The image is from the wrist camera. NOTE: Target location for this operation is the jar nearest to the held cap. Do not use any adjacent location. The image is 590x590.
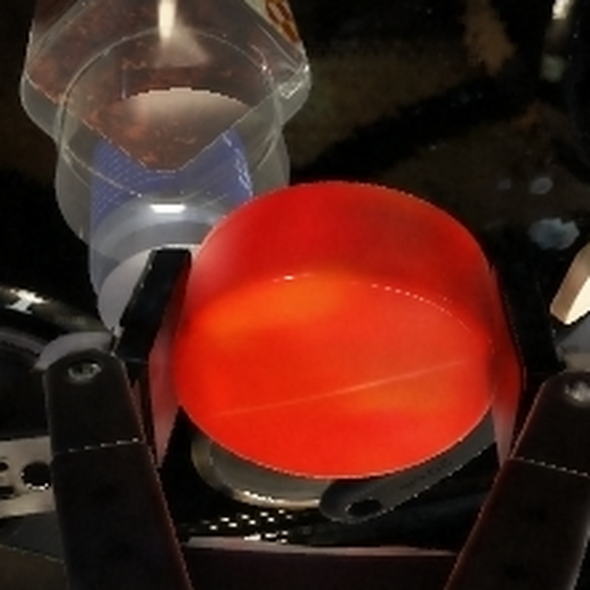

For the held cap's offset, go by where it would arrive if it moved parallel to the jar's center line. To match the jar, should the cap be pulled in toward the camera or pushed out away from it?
Pulled in
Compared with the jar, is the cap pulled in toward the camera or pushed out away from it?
Pushed out
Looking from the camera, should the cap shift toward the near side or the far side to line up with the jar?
Near side
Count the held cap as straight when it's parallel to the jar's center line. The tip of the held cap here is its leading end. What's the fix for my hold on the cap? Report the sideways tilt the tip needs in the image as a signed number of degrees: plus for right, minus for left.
-14°
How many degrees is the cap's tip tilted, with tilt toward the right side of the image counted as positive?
14°
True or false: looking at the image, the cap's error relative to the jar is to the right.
True
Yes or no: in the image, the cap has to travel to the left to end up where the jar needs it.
Yes
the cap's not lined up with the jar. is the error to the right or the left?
to the right
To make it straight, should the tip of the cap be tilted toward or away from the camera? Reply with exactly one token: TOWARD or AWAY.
TOWARD
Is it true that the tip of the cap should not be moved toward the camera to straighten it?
No
